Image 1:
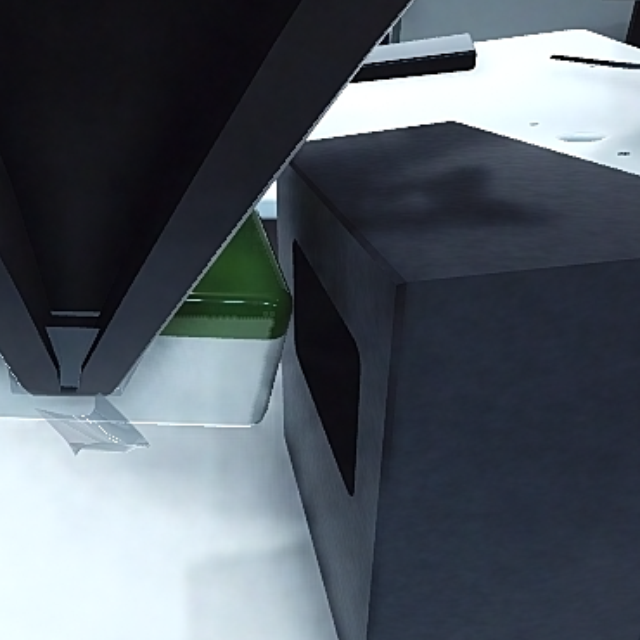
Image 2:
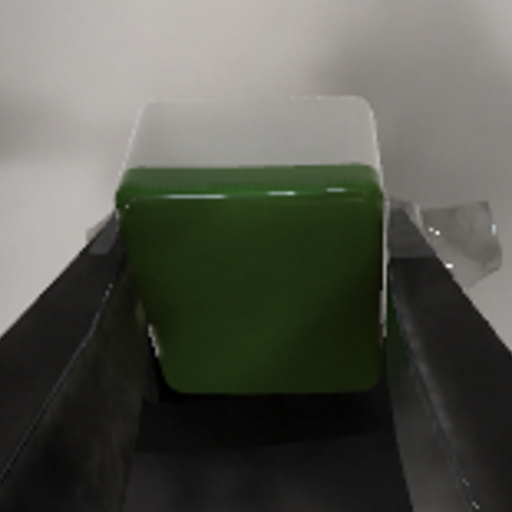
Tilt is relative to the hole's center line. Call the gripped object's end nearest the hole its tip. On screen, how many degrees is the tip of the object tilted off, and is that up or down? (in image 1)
7.6°, down
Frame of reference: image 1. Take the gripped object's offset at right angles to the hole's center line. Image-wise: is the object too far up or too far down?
Too far up
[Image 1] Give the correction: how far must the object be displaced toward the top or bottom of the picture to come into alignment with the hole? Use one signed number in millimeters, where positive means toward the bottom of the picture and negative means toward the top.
+9 mm
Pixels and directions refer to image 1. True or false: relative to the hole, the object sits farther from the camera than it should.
True
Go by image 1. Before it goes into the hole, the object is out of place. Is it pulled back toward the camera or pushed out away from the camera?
Pushed out
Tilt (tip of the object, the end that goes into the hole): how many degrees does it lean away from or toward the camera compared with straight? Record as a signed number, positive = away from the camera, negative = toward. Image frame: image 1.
8.0°
